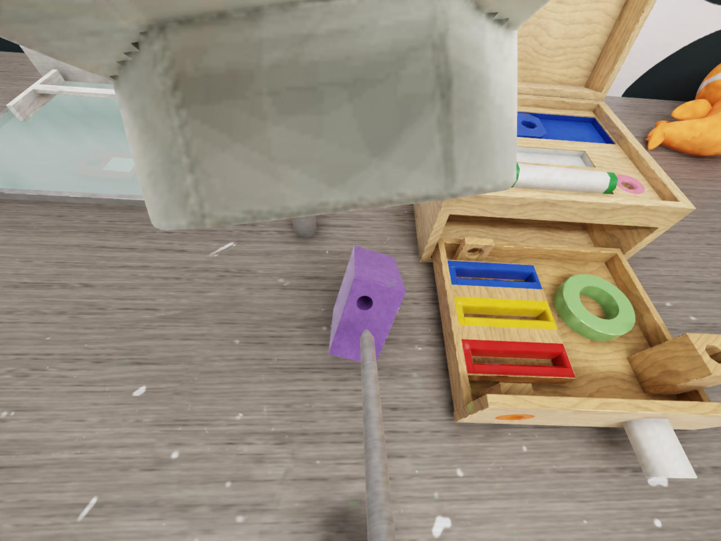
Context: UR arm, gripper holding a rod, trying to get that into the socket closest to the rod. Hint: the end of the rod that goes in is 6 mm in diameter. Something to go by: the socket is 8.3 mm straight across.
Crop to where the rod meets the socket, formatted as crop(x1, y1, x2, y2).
crop(330, 270, 430, 370)
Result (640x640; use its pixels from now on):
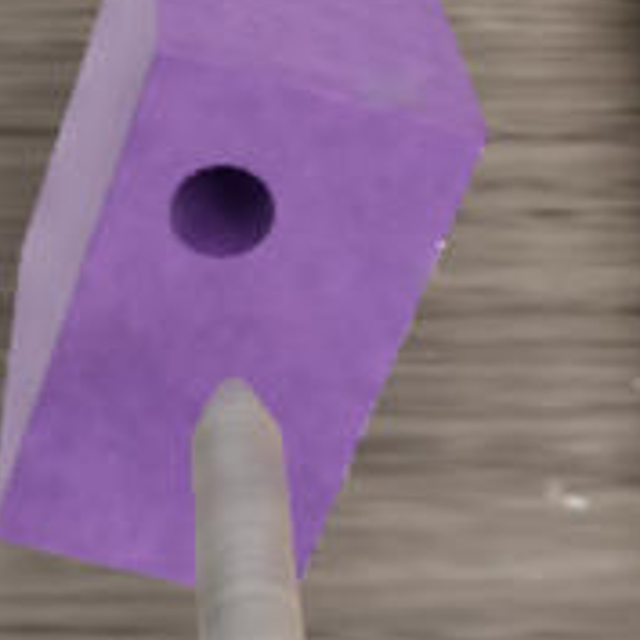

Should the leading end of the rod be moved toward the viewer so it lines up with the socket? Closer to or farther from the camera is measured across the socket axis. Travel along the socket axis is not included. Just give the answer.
Yes

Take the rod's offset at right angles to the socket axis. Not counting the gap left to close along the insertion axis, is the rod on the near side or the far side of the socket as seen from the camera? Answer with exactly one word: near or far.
far

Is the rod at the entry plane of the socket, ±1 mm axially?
No

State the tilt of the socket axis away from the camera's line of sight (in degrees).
30 deg

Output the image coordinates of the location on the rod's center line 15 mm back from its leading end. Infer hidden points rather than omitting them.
(243, 528)

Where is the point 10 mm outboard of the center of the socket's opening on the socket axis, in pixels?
(227, 279)

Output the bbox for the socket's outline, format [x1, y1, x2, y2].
[168, 165, 274, 257]

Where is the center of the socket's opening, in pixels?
(221, 212)

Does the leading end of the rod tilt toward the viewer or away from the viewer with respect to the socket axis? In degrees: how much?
0 deg

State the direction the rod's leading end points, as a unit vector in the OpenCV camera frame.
[-0.03, -0.40, 0.92]

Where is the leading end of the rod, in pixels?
(232, 387)

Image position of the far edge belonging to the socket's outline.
(225, 257)

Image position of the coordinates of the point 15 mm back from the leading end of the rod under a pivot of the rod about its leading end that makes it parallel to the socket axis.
(242, 526)

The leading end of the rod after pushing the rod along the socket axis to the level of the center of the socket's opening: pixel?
(222, 249)
